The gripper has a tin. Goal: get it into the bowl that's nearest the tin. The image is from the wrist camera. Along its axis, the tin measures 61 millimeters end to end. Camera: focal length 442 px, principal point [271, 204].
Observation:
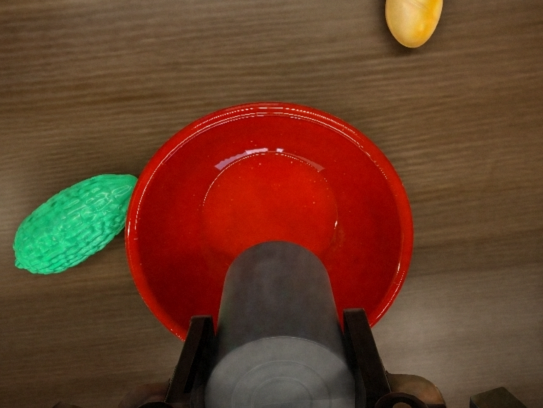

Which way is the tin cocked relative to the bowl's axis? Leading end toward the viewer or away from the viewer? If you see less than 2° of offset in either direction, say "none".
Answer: none
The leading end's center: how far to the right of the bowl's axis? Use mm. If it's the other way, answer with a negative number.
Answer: 3
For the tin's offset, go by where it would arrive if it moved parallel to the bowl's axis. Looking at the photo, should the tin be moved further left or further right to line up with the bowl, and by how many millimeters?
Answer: Further left, 3 mm
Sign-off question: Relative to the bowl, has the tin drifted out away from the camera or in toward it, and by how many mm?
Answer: In toward the camera, 15 mm
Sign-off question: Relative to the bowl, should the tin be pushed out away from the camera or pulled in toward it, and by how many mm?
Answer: Out away from the camera, 15 mm
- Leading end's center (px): [277, 288]
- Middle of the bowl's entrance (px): [269, 250]
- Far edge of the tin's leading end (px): [278, 334]
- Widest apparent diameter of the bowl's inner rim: 270 px
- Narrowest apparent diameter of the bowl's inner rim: 245 px
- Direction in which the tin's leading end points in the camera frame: [0.00, -0.34, 0.94]
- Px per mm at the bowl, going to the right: 1.8
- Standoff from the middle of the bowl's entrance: 68 mm
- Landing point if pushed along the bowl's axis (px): [275, 225]
